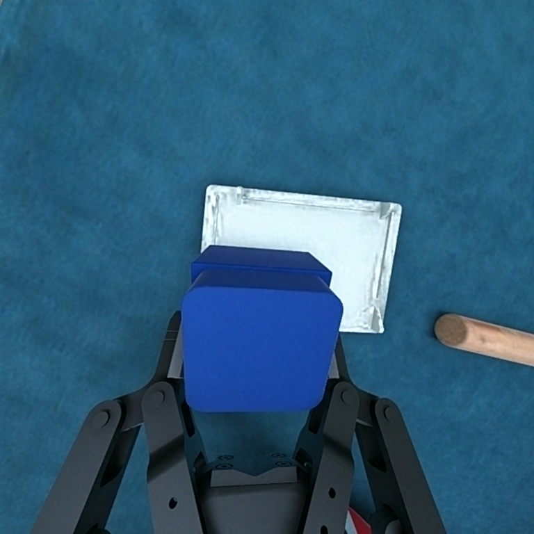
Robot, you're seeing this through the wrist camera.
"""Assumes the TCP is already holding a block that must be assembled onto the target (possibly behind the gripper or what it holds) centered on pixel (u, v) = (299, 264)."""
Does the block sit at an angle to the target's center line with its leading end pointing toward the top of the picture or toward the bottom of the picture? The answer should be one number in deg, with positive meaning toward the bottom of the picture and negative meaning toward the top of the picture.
-11
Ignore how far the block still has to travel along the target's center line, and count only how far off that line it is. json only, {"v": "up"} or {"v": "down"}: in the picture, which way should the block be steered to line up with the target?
{"v": "up"}
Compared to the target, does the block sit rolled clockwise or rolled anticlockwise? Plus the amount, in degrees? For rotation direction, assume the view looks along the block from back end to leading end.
0°
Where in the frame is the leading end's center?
(256, 294)
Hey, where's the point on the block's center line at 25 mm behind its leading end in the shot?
(258, 314)
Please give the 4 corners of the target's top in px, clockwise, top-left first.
(200, 182), (403, 203), (382, 333), (195, 325)
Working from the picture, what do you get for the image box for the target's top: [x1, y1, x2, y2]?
[195, 182, 403, 333]
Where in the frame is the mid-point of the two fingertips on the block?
(257, 309)
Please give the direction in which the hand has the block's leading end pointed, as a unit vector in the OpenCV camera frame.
[-0.08, -0.31, 0.95]
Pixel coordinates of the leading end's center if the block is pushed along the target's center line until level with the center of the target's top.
(256, 289)
